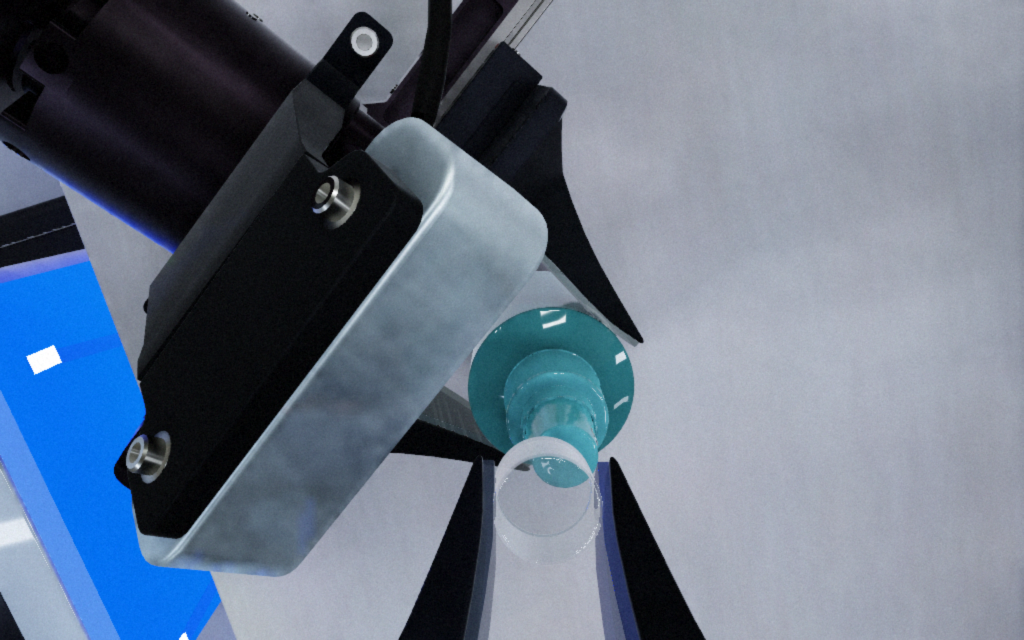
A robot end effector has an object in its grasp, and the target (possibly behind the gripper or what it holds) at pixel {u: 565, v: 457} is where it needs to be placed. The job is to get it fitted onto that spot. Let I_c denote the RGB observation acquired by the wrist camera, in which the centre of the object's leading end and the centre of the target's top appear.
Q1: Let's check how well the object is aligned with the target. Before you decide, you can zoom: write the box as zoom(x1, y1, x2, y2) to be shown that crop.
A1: zoom(480, 390, 730, 640)
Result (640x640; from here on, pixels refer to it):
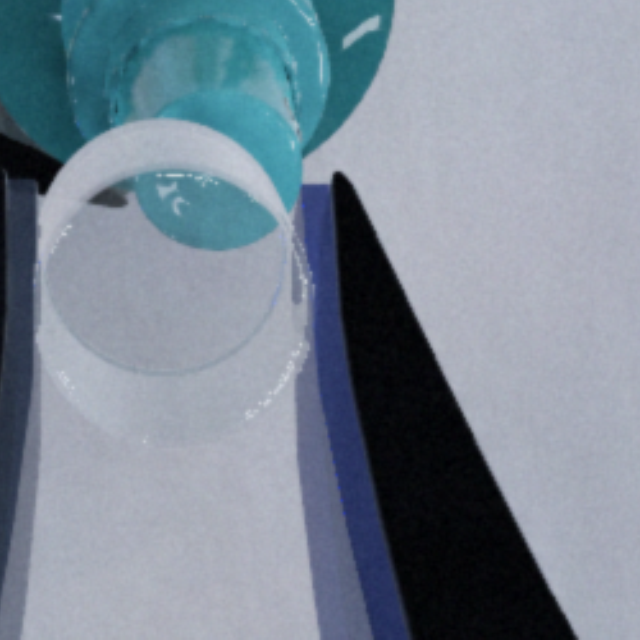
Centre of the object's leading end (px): [162, 246]
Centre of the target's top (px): [218, 173]
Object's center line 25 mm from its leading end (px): [173, 307]
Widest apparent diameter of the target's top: 173 px
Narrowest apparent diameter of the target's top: 161 px
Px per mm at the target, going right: 12.0
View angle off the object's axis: 9.3°
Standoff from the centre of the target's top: 6.3 mm
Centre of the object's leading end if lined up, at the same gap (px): [223, 206]
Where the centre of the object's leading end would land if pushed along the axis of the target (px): [159, 213]
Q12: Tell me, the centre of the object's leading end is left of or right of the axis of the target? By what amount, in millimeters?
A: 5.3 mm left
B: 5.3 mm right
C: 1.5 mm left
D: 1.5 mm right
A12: A
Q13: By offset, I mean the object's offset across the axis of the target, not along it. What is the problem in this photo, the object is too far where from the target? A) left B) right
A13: A
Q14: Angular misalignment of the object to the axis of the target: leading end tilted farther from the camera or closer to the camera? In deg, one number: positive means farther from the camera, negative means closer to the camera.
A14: 16.5
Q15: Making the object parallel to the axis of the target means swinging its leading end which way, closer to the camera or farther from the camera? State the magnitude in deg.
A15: Closer, 16.5°
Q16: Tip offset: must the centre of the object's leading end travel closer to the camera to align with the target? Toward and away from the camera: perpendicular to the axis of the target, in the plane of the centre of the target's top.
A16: Yes
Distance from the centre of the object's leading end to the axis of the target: 6.0 mm
